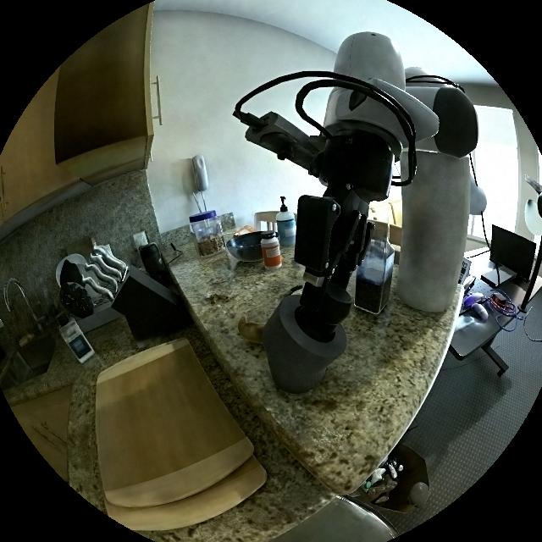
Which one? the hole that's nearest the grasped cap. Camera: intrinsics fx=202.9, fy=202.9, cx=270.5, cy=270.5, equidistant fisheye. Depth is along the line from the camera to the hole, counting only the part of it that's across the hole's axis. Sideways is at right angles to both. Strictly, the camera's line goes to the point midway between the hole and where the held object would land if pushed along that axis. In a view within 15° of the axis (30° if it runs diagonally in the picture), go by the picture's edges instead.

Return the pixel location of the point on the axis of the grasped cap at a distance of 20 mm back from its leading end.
[326, 306]
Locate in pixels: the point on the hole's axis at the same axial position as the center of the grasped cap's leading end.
[317, 320]
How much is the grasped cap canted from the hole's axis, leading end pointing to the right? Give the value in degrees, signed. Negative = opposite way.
+6
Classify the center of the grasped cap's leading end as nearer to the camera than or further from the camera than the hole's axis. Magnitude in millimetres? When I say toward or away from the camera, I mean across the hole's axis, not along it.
2.5 mm further
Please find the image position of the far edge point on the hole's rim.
[323, 313]
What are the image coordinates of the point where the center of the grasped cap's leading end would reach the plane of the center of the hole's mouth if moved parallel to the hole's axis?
[316, 321]
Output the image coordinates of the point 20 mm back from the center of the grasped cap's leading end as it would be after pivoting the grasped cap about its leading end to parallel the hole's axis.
[327, 308]
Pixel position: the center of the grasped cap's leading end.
[317, 319]
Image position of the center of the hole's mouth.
[315, 322]
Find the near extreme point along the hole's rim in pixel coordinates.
[305, 334]
